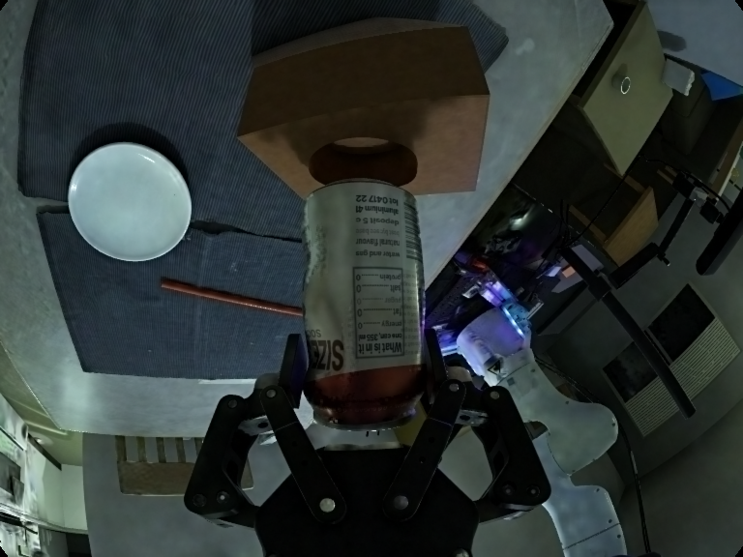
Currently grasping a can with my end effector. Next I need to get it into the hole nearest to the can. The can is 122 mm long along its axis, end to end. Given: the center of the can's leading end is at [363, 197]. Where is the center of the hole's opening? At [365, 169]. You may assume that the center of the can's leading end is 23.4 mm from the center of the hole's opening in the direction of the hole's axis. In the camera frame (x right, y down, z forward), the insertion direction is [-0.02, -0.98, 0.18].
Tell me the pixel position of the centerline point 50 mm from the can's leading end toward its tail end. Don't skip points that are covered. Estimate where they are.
[364, 283]
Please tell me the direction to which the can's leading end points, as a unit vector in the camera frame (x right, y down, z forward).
[-0.02, -0.99, 0.15]
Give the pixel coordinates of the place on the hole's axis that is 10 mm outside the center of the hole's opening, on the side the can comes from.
[365, 182]
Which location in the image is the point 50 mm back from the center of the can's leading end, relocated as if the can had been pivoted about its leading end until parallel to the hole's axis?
[364, 282]
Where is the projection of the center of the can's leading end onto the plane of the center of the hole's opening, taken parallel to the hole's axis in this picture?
[362, 163]
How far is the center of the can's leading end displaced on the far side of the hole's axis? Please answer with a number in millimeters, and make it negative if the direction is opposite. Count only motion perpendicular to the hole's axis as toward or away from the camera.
-7.3
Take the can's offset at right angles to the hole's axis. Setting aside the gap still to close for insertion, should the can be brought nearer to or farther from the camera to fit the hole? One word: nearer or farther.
farther
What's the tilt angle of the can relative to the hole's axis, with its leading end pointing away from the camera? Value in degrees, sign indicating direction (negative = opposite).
-1.3
